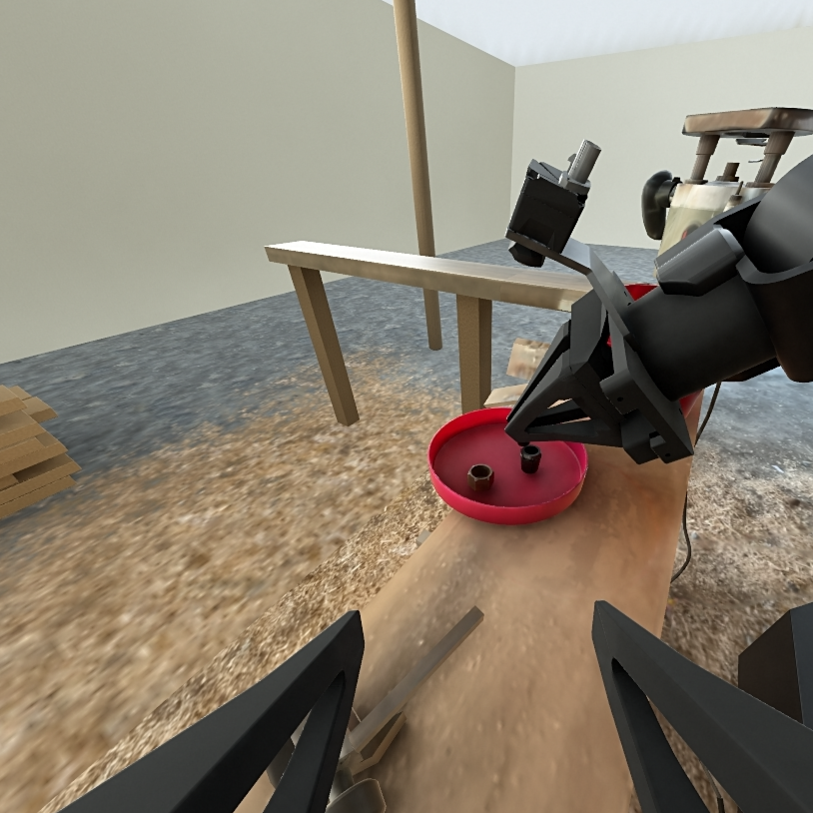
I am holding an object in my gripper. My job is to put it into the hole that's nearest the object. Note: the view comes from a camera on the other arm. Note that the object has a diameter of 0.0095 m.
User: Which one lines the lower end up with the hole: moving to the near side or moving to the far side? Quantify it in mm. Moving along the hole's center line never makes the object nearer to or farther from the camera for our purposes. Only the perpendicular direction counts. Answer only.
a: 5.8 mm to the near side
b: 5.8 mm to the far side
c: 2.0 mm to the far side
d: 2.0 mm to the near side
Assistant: a
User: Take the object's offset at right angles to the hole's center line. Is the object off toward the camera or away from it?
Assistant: away
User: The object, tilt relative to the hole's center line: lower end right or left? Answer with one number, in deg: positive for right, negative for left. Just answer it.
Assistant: 13
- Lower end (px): (523, 442)
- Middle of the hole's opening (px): (531, 450)
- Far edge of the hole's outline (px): (531, 446)
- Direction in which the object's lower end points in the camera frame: [0.24, 0.65, 0.72]
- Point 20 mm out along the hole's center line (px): (533, 427)
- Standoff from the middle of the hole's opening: 2.4 mm
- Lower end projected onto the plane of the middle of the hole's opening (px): (523, 444)
